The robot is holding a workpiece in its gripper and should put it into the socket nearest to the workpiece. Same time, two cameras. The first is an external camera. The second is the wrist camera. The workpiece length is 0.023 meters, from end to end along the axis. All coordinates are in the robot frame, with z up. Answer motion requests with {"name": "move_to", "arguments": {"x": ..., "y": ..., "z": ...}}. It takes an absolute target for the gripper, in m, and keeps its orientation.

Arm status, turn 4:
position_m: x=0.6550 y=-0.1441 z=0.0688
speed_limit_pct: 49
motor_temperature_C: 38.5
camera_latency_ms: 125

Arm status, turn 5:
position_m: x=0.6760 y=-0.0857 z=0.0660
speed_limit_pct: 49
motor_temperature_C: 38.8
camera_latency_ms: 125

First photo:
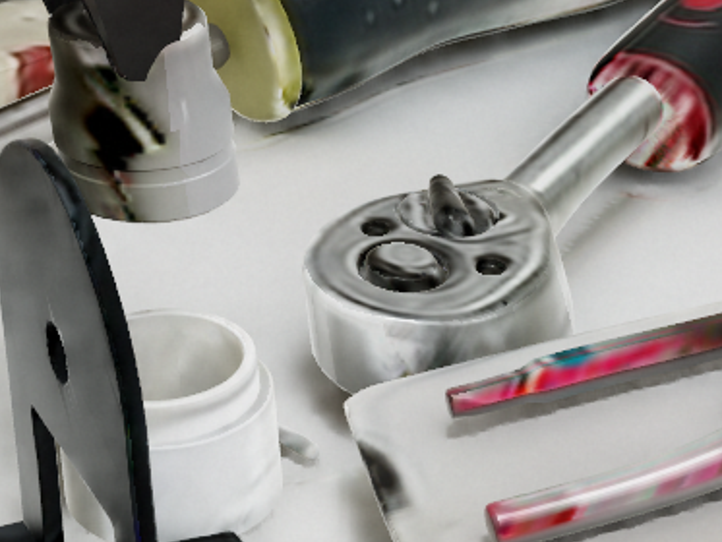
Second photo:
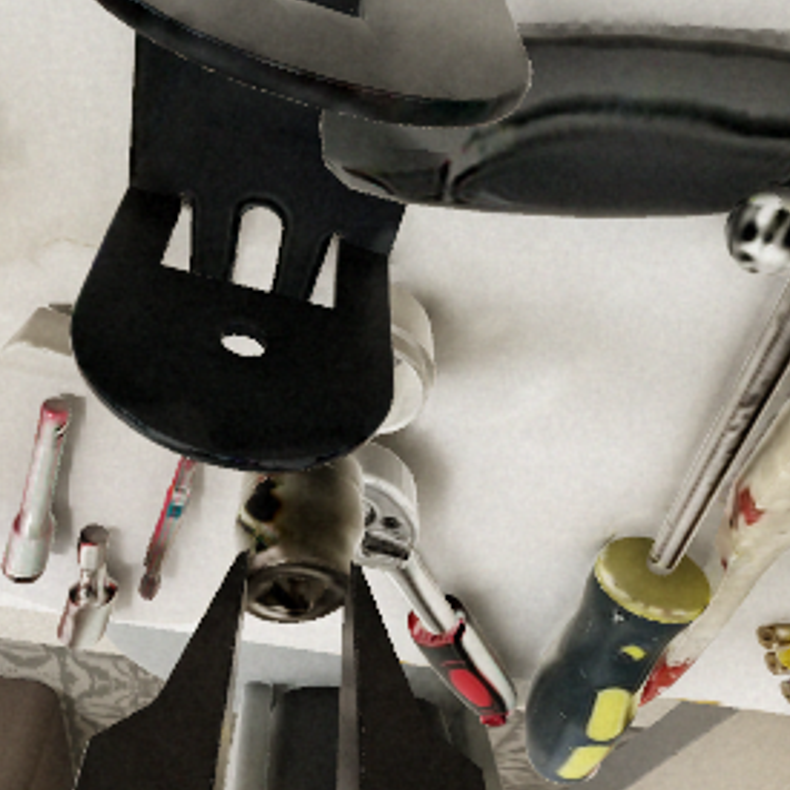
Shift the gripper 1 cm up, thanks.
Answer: {"name": "move_to", "arguments": {"x": 0.6760, "y": -0.0857, "z": 0.0760}}
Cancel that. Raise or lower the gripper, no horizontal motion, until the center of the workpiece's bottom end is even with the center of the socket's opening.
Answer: {"name": "move_to", "arguments": {"x": 0.6760, "y": -0.0857, "z": 0.0369}}
